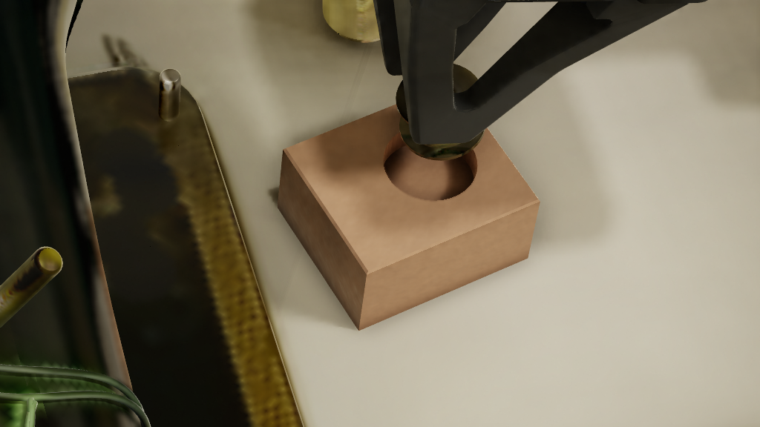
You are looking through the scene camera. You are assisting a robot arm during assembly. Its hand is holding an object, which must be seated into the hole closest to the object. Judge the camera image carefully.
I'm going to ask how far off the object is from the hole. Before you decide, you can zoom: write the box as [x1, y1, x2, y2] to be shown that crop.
[330, 70, 540, 280]
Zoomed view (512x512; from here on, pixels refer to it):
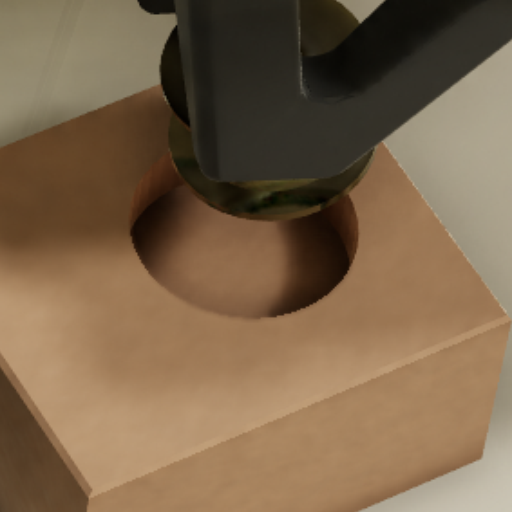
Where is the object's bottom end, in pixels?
(273, 137)
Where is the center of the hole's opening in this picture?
(243, 225)
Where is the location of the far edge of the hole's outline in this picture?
(258, 135)
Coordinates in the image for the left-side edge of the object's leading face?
(170, 130)
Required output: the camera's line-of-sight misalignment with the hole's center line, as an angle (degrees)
37°
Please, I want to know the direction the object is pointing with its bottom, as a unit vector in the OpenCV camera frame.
[0.08, 0.58, 0.81]
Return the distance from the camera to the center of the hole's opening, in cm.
71.0 cm
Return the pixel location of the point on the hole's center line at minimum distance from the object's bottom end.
(253, 168)
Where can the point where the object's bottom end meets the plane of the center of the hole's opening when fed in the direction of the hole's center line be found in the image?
(264, 194)
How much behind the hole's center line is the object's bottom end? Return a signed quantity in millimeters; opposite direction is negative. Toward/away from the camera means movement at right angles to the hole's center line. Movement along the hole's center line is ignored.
4
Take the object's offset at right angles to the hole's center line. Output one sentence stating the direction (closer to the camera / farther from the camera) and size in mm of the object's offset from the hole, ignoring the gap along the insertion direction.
The object is 4 mm farther from the camera.
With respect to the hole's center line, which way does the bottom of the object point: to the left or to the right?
Right
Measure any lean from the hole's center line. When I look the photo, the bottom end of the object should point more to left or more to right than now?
left
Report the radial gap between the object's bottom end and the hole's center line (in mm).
4 mm
